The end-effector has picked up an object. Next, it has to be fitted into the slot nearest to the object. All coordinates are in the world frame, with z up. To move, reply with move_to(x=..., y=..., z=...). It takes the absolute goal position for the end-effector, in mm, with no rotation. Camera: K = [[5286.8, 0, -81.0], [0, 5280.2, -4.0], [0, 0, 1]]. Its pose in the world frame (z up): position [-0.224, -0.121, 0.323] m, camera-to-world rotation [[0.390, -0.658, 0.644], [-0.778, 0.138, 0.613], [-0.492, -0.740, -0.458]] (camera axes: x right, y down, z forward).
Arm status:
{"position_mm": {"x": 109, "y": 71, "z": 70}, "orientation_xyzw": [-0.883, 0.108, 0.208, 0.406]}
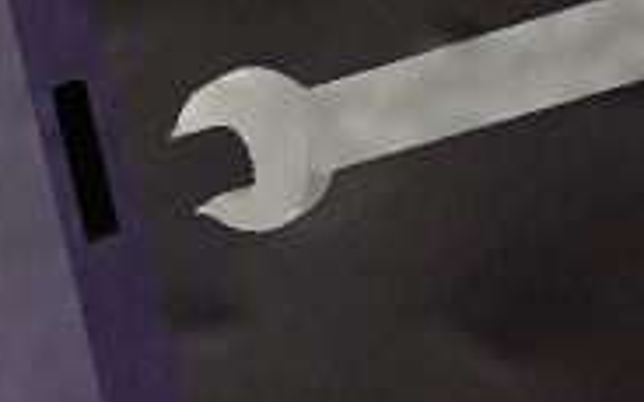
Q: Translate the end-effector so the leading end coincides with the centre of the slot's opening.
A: move_to(x=108, y=81, z=74)
